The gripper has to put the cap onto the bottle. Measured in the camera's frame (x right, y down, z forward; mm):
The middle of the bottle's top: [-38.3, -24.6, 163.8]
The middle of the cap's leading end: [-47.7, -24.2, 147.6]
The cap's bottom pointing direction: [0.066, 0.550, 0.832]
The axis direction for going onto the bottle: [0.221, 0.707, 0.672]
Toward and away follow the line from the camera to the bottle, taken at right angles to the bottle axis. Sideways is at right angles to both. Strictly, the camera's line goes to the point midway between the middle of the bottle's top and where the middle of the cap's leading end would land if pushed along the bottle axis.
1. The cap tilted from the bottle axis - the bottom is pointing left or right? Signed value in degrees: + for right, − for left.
-2

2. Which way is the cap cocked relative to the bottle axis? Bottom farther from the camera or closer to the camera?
farther

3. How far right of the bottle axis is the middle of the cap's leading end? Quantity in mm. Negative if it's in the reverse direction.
-11.2

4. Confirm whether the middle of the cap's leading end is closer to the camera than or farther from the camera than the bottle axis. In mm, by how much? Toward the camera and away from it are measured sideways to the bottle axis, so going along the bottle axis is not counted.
8.0 mm closer
